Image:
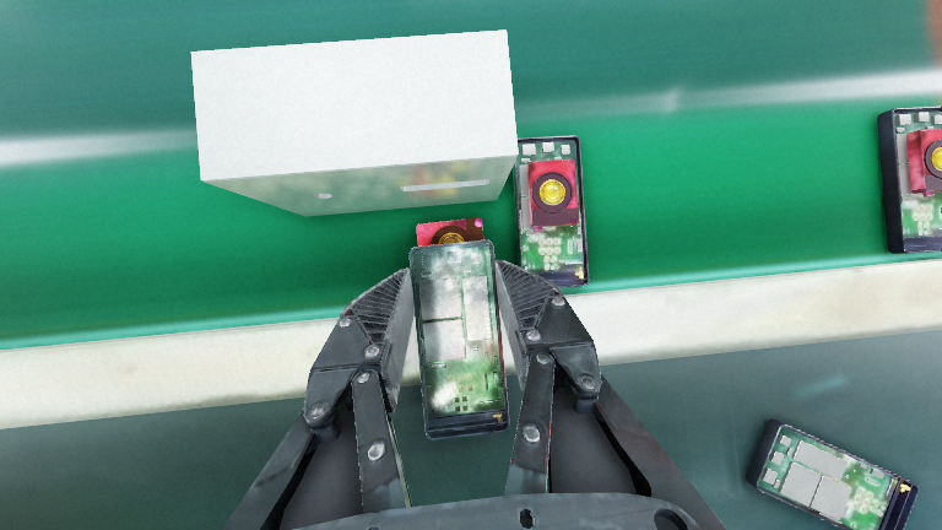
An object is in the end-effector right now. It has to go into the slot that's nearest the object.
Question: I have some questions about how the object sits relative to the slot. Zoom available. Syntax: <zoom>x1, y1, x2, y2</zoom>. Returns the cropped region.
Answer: <zoom>210, 70, 640, 500</zoom>
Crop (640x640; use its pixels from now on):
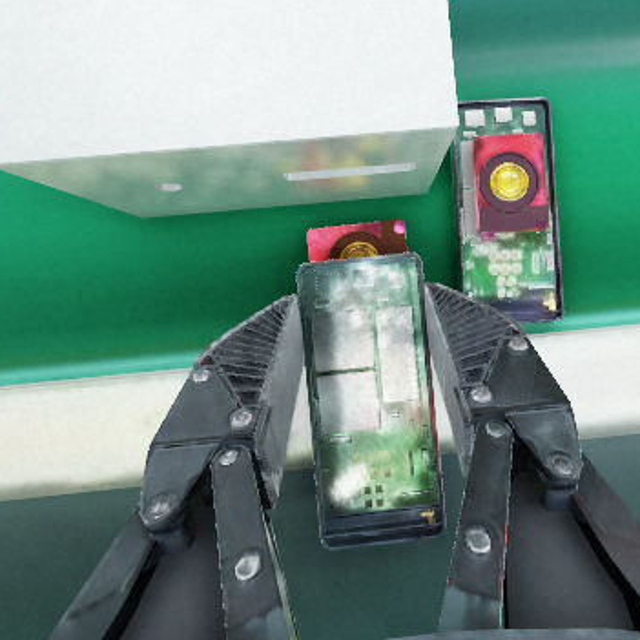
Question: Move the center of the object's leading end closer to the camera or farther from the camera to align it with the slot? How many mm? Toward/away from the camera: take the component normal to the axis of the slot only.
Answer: Hard to tell from this view: probably between 5.0 mm closer and 5.0 mm farther. A closer look or another angle would help.
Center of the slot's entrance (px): (350, 172)
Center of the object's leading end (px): (358, 258)
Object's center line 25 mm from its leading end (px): (365, 320)
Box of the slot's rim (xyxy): [282, 162, 416, 181]
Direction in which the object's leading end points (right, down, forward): [-0.10, -0.99, 0.00]
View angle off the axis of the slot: 72.8°
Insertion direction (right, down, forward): [-0.09, -1.00, 0.02]
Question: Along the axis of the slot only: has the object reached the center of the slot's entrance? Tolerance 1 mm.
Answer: No
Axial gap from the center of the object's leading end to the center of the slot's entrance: 33.8 mm
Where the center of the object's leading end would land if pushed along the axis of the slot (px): (351, 174)
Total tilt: 1.2°
